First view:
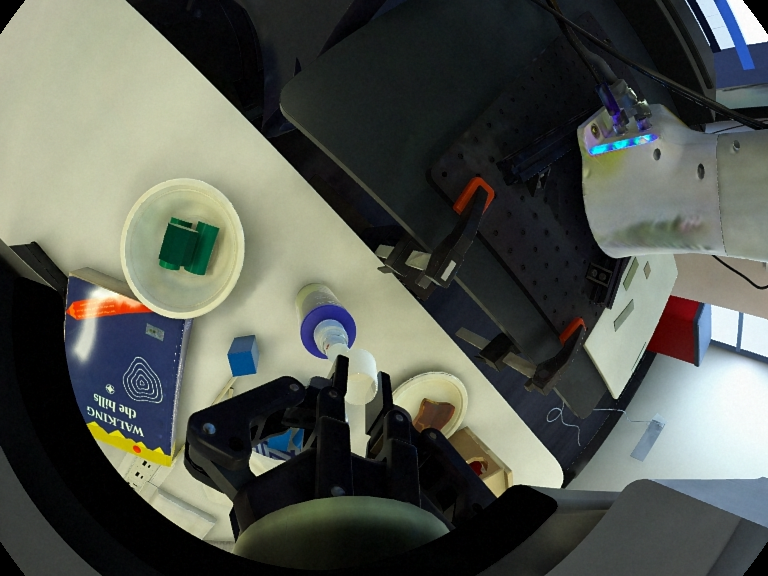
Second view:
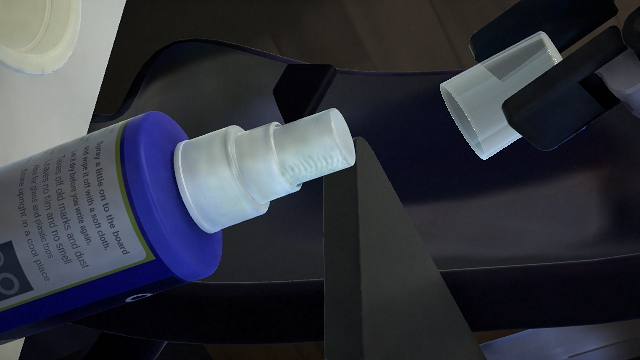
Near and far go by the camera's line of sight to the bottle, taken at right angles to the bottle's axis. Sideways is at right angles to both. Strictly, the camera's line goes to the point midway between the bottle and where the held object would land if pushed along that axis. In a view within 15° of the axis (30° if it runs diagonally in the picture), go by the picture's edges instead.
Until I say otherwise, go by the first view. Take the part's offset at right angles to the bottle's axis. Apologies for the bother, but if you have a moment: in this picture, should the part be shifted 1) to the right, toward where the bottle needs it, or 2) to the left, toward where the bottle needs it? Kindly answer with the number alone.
2
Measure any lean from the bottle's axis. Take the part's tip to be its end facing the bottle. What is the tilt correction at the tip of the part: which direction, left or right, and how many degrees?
Left, 10°
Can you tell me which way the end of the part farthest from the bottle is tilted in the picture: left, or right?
Left
